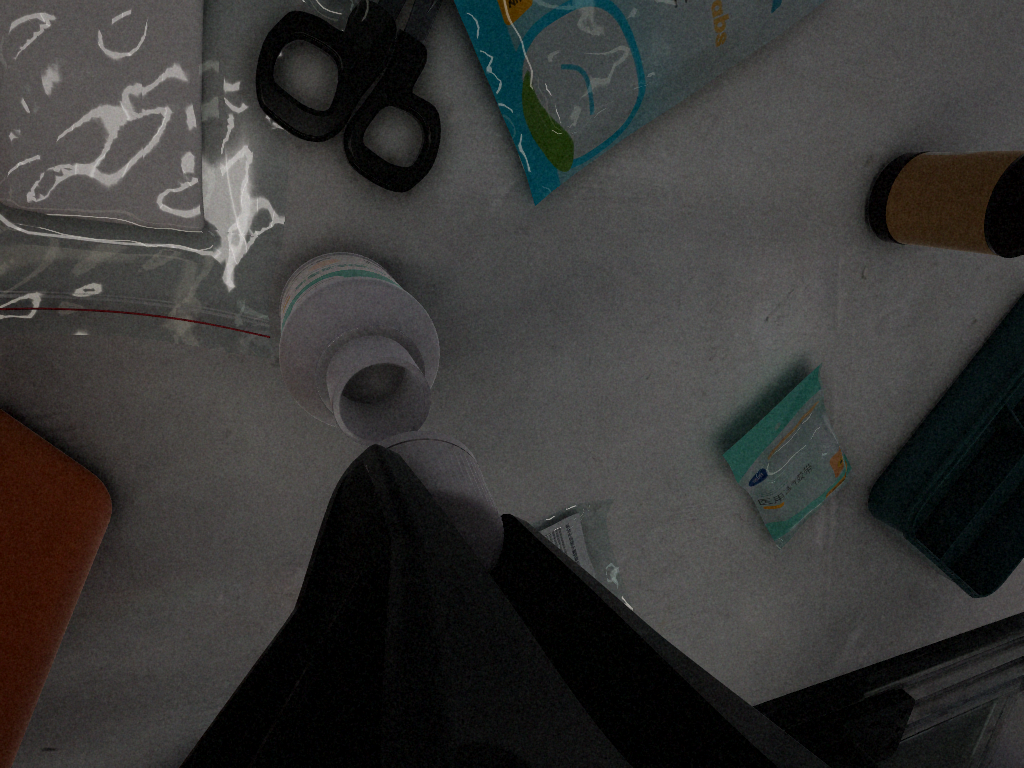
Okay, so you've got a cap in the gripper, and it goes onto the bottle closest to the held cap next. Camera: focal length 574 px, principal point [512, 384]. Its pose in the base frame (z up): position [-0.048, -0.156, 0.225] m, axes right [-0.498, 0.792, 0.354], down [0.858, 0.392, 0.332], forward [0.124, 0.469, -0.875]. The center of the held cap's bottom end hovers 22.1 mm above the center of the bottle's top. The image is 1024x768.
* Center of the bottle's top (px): [383, 403]
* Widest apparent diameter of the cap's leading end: 138 px
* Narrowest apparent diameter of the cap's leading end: 108 px
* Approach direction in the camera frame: [-0.35, -0.33, 0.87]
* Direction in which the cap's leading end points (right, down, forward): [-0.31, -0.43, 0.85]
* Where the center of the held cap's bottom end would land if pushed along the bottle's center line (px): [395, 443]
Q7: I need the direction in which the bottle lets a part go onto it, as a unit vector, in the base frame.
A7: [0.00, 0.00, -1.00]
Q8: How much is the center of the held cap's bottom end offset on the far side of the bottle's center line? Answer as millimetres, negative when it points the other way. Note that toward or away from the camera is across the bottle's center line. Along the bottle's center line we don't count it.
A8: 11
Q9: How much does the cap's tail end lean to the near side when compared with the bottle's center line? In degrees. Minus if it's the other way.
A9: -5
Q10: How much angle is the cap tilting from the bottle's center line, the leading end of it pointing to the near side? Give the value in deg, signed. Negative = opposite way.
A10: 5
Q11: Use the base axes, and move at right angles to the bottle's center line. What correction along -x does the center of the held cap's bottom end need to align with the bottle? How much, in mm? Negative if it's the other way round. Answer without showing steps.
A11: 8
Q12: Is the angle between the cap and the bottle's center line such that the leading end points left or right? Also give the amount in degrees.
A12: 4° right
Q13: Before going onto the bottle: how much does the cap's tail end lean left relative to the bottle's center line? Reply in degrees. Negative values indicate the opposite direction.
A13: 4
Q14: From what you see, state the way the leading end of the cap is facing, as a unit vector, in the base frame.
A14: [-0.11, -0.02, -0.99]
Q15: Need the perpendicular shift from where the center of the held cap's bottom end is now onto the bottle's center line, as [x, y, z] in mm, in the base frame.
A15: [-8.1, -7.6, 0.0]
